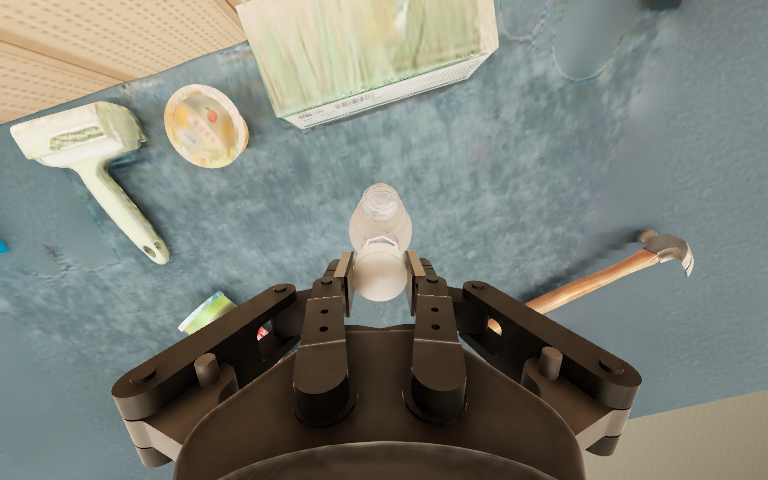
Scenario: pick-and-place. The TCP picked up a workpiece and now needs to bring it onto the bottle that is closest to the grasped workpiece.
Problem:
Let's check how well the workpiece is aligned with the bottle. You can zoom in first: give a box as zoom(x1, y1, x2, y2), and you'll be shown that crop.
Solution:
zoom(330, 200, 430, 300)
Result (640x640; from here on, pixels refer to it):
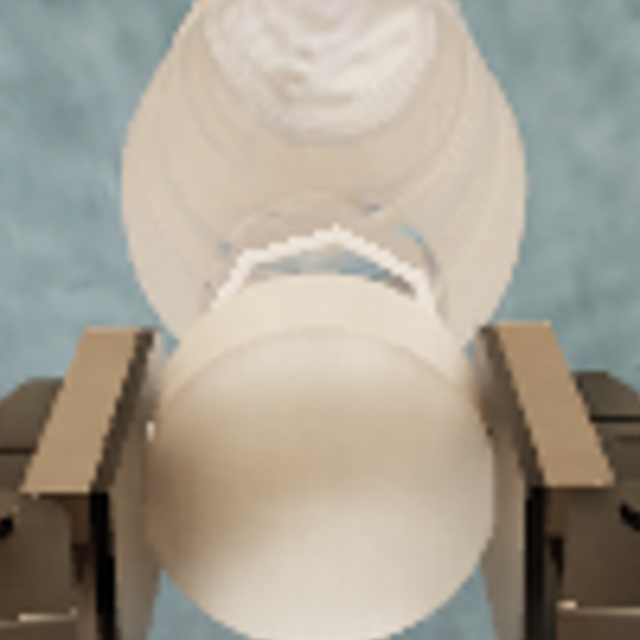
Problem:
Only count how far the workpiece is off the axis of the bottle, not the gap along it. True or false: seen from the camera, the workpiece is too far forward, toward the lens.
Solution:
False
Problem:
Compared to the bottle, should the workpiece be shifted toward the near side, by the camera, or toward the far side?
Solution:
Toward the near side, 3.7 mm.
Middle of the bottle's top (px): (323, 350)
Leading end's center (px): (319, 427)
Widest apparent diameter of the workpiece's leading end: 329 px
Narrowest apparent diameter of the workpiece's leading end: 297 px
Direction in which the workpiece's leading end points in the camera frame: [-0.01, -0.33, 0.94]
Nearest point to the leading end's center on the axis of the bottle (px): (323, 390)
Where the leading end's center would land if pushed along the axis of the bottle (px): (319, 386)
